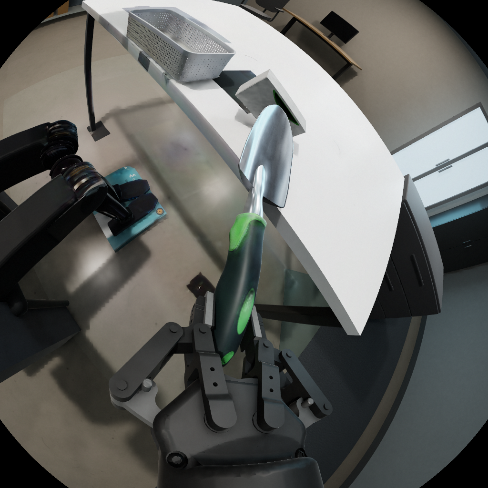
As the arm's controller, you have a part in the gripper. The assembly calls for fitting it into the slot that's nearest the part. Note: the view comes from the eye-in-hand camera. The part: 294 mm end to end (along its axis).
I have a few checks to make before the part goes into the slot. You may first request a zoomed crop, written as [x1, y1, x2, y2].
[140, 50, 350, 260]
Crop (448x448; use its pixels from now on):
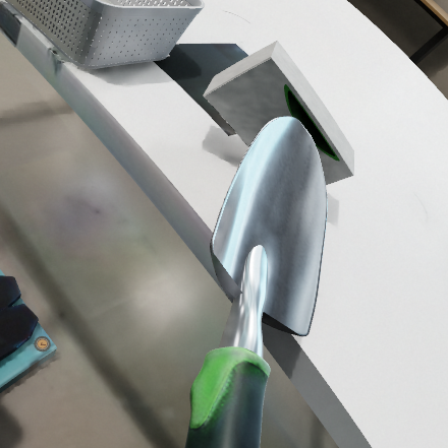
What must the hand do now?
Swing the part's tail end 5 degrees right and 8 degrees to the near side, pivoting on its leading end. Move the part 0.17 cm right and 0.55 cm to the far side. Then push it straight in.
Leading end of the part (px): [304, 127]
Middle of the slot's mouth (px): [307, 126]
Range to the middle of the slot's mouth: 29.6 cm
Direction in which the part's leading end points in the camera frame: [0.28, -0.93, 0.24]
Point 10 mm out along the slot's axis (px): [306, 133]
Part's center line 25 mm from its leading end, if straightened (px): [301, 148]
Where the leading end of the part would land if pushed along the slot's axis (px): [306, 118]
